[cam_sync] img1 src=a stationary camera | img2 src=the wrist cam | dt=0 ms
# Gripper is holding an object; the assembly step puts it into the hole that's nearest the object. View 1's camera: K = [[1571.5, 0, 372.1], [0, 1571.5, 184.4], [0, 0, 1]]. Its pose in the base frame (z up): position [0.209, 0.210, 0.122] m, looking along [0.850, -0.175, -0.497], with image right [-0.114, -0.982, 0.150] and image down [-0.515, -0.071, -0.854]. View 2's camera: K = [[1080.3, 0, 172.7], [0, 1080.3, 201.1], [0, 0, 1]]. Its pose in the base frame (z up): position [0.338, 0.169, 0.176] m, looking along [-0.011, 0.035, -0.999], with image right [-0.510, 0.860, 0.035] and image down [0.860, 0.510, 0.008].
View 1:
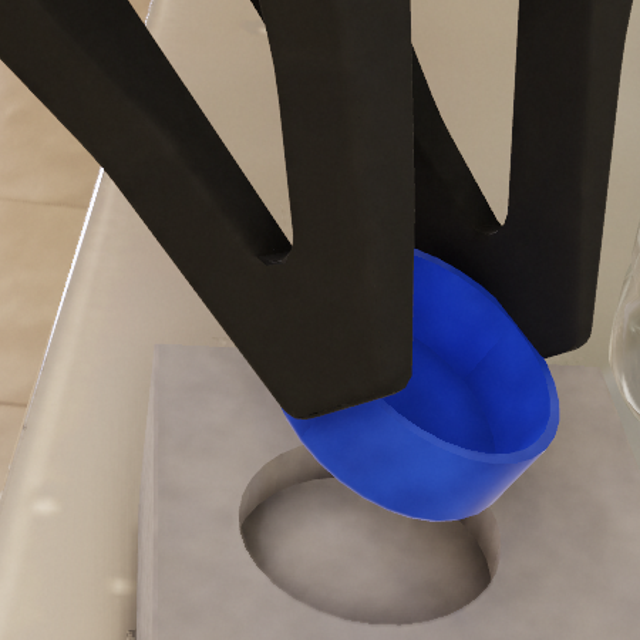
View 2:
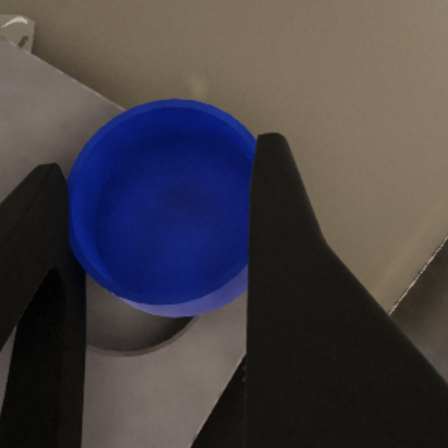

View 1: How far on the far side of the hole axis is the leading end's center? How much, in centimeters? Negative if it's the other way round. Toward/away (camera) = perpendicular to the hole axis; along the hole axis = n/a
-1.20

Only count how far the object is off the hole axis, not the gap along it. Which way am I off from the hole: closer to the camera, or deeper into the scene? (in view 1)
Closer to the camera.

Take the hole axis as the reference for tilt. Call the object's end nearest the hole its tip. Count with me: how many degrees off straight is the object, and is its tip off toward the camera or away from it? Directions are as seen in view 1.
2 degrees, away from the camera.

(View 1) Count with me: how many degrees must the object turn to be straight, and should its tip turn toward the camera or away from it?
2 degrees, toward the camera.

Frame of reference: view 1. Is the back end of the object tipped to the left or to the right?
right

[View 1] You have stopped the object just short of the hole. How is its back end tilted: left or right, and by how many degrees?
Right, 23°
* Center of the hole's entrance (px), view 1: (370, 525)
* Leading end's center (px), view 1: (385, 413)
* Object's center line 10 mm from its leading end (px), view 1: (435, 353)
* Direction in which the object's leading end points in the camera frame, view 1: [-0.52, 0.70, 0.50]
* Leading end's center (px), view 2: (183, 221)
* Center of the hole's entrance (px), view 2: (122, 263)
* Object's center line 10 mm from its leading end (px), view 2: (167, 201)
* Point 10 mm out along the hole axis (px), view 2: (122, 267)
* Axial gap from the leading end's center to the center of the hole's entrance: 2.64 cm
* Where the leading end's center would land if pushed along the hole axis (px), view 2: (176, 217)
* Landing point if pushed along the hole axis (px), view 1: (349, 594)
